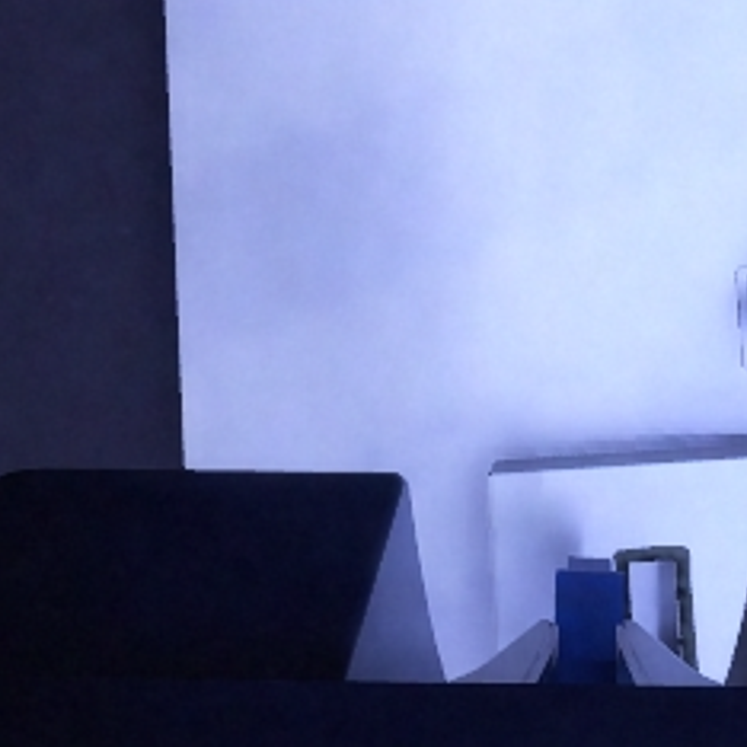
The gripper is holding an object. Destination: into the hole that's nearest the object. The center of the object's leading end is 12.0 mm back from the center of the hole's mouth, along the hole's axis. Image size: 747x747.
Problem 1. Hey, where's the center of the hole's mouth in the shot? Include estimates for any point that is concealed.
(656, 624)
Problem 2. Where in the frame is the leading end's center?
(587, 621)
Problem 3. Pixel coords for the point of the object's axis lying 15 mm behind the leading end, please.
(587, 663)
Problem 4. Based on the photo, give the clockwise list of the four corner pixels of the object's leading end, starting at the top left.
(567, 556), (611, 558), (607, 686), (563, 684)
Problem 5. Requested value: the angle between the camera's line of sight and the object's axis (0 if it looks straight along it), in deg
20°
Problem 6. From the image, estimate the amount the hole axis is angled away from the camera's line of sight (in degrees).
20°
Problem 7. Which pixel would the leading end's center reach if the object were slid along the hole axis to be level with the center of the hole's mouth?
(588, 592)
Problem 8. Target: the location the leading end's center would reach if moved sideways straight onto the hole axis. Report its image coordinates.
(659, 655)
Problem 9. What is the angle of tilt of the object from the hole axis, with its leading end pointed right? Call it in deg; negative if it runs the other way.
-1
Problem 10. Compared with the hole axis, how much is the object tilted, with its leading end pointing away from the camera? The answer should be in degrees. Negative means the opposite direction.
0
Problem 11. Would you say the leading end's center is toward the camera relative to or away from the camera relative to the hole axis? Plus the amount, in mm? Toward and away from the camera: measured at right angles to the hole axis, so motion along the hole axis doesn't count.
toward, 5.3 mm
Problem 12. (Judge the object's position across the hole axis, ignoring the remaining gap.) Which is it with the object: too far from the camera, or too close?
Too close to the camera, 5.3 mm.
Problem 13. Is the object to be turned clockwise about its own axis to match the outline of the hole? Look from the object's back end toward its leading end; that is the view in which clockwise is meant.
no
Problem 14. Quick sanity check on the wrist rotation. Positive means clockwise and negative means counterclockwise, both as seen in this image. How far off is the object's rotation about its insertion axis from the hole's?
6°
